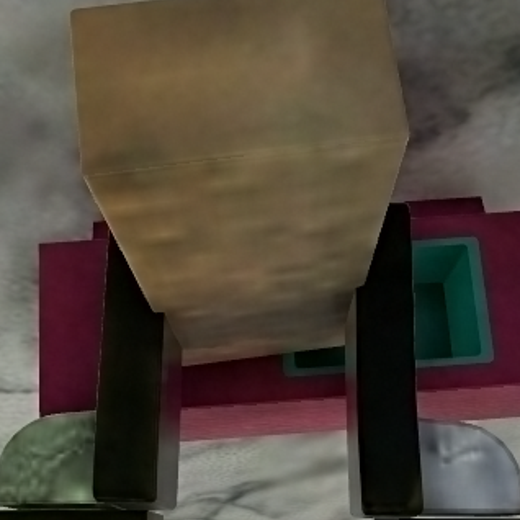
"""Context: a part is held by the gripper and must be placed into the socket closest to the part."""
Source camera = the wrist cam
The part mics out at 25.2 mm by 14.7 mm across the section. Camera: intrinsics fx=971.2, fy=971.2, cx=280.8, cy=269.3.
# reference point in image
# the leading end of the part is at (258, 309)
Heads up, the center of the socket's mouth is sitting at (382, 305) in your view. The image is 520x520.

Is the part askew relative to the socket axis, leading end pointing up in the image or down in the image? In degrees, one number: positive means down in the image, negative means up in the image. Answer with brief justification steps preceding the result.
Leading end at (258, 309)
50 mm back along its center line: (246, 189)
If it were straight, that would be at (250, 193)
The difference has a component of 4.0 px up in the image
At about 9.13 px/mm, that's 4.0 / 9.13 = 0.4 mm
Its back end leans asin(0.4 / 50) = 0° that way
=> 0

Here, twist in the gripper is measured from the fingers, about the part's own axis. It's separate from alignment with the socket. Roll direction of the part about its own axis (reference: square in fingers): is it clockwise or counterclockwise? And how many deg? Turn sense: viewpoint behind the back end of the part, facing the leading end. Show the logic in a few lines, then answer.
Across its leading end, its midline runs from (175, 320) to (340, 299)
Square in the fingers, that would run from (175, 309) to (340, 309)
So it's rolled about 8° counterclockwise
=> Counterclockwise, 8 degrees

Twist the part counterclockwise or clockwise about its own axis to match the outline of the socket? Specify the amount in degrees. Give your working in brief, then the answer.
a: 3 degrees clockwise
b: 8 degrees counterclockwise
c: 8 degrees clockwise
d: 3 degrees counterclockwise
Across its leading end, its midline runs from (175, 320) to (340, 299)
Matched to the socket, that would run from (175, 315) to (340, 303)
So it's rolled about 3° counterclockwise
=> a

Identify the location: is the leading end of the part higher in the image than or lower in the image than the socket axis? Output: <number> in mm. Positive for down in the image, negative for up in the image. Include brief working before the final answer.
Leading end at (258, 309), socket at (382, 305)
Gap along the axis ≈ 0.5 mm
Pushed straight in, it lands at (258, 310)
Its miss has a component of 5.4 px down in the image
Scale that way ≈ 6.36 px/mm
Offset = 5.4 / 6.36 = 0.8 mm
=> +0.8

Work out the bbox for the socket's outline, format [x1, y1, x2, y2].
[286, 243, 481, 368]

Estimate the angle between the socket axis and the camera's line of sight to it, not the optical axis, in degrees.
15 degrees
